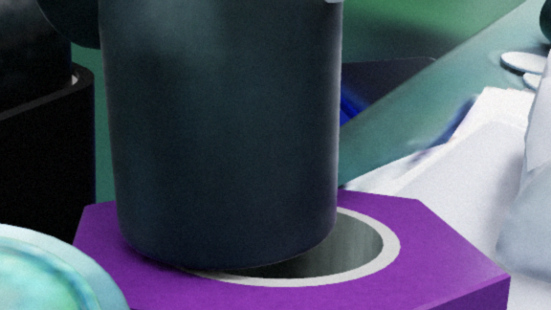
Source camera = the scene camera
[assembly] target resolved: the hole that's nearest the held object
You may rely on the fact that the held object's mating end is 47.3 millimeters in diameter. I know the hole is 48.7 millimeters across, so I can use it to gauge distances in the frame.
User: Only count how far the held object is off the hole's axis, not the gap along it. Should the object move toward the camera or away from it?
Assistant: away

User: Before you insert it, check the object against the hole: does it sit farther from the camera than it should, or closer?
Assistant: Closer

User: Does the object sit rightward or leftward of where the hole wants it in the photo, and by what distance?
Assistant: Leftward, 10.2 mm

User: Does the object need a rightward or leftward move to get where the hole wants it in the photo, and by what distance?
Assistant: Rightward, 10.2 mm

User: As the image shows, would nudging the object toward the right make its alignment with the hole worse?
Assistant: No

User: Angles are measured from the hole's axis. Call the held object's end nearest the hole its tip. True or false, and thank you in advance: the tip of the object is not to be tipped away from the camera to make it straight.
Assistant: True

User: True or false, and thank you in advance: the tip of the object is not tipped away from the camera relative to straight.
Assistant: False

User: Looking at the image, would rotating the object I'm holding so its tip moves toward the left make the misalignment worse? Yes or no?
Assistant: No

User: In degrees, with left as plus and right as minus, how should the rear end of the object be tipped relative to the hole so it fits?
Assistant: -2°
